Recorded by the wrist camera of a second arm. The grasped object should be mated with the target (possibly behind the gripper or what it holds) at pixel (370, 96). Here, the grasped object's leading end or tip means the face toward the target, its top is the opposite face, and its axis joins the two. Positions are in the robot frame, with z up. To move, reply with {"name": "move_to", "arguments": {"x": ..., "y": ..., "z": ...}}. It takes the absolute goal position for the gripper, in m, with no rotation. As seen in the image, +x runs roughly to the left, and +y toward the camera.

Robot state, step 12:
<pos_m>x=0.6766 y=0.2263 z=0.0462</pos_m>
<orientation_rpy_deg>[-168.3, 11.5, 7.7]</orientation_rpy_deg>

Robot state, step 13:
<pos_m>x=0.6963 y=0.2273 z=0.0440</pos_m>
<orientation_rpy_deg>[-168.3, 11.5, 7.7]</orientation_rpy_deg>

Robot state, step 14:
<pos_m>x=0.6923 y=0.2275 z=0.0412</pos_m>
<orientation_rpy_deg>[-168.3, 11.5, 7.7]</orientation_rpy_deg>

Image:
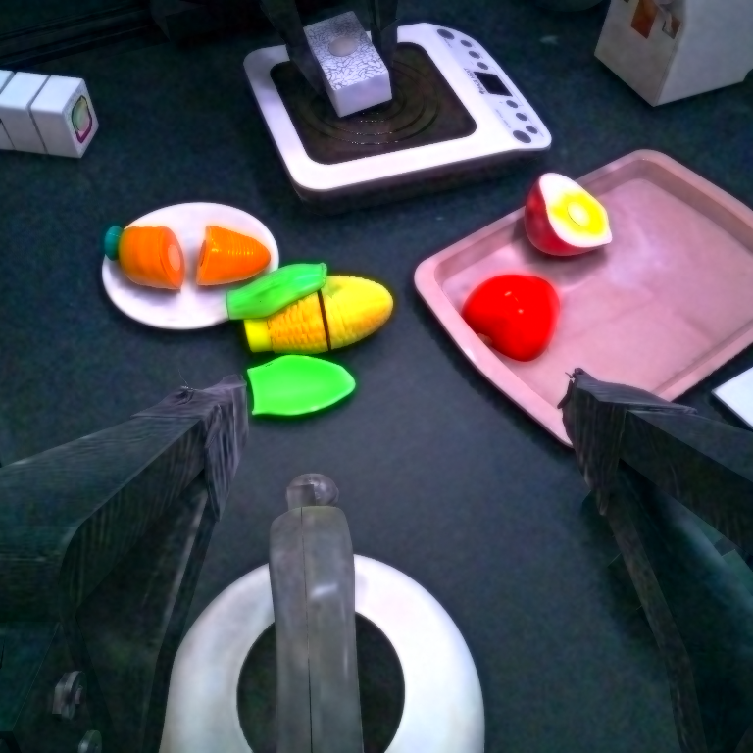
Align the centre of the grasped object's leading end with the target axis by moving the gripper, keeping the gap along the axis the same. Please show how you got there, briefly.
Now at x=0.6923 y=0.2275 z=0.0412
Move by x=-0.0120 y=0.0150 z=0.0000
x: 0.6923 - 0.0120 = 0.6803
y: 0.2275 + 0.0150 = 0.2425
z: 0.0412 + 0.0000 = 0.0412
Answer: {"name": "move_to", "arguments": {"x": 0.6803, "y": 0.2425, "z": 0.0412}}
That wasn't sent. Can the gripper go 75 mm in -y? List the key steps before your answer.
Now at x=0.6923 y=0.2275 z=0.0412
Move by x=0.0000 y=-0.0750 z=0.0000
x: 0.6923 + 0.0000 = 0.6923
y: 0.2275 - 0.0750 = 0.1525
z: 0.0412 + 0.0000 = 0.0412
Answer: {"name": "move_to", "arguments": {"x": 0.6923, "y": 0.1525, "z": 0.0412}}
